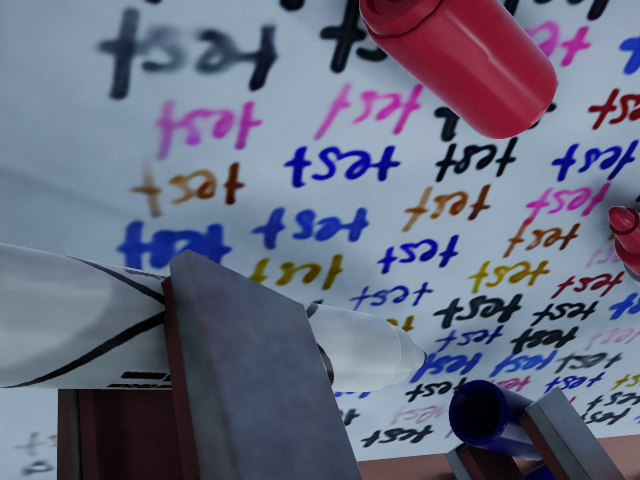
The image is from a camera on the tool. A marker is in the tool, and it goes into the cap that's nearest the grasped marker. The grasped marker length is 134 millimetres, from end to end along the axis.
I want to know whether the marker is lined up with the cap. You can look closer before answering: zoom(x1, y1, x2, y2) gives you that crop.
zoom(360, 240, 560, 440)
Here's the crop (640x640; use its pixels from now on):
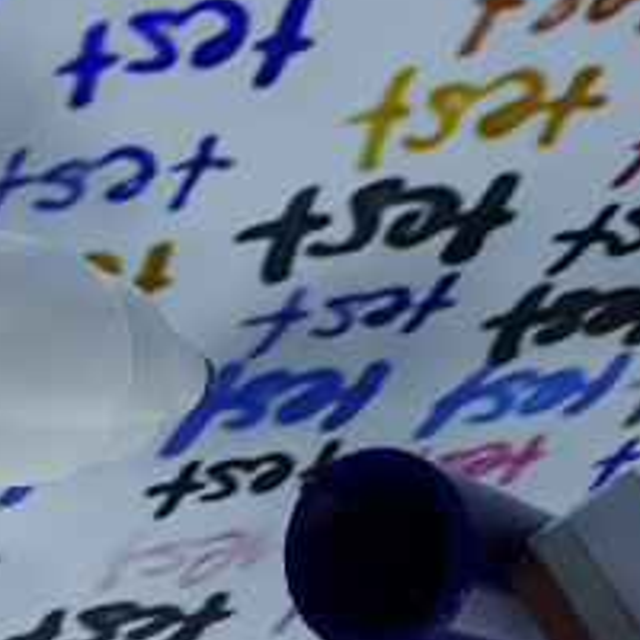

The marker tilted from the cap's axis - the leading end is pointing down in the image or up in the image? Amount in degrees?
up, 7.5°

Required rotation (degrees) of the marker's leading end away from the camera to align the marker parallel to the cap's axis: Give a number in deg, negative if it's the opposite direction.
-10.4

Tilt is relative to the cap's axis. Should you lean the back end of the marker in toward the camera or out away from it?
away

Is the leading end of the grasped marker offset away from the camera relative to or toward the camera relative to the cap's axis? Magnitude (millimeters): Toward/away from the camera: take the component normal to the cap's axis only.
away, 4 mm

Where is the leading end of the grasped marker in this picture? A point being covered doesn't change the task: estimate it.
[208, 379]

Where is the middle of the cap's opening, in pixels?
[371, 549]

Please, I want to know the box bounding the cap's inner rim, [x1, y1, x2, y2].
[295, 462, 450, 639]

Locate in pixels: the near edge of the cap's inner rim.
[445, 579]

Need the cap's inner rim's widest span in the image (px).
177 px

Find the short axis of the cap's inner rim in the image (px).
154 px

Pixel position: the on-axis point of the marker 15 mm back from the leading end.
[112, 369]

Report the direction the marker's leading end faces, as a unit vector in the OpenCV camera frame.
[0.55, 0.17, 0.82]

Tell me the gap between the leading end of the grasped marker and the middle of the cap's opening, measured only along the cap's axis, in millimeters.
21 mm

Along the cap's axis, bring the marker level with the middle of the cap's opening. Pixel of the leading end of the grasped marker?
[355, 439]

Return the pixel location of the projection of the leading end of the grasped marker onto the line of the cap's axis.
[221, 497]
